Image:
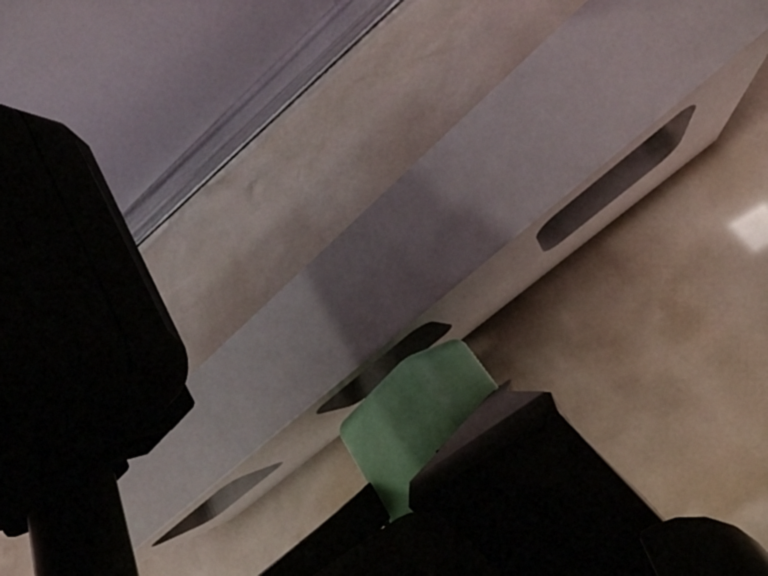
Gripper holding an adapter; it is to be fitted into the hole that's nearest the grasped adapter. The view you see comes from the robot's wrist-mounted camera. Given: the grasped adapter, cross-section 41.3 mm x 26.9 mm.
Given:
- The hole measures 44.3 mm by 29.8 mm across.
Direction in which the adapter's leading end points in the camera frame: [-0.54, -0.76, 0.36]
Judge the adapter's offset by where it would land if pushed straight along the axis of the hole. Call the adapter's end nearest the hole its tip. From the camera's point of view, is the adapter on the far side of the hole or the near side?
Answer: The near side
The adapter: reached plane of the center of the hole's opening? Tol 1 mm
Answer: No
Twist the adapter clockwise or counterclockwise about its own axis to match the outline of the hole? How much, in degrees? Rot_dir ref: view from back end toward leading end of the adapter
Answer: Clockwise, 24°
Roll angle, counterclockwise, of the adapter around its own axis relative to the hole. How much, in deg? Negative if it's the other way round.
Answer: +24
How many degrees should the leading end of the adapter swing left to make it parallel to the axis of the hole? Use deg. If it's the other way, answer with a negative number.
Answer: 0
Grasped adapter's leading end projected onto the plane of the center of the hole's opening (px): (384, 364)
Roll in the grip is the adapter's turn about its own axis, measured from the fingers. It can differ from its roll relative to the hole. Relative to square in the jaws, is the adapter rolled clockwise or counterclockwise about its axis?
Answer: Counterclockwise
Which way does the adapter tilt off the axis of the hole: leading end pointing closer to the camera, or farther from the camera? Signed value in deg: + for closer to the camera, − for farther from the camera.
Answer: 0
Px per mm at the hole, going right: 3.3
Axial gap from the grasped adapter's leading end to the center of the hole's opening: 5.9 mm
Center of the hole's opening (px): (386, 368)
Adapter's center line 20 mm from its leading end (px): (436, 444)
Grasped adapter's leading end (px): (395, 381)
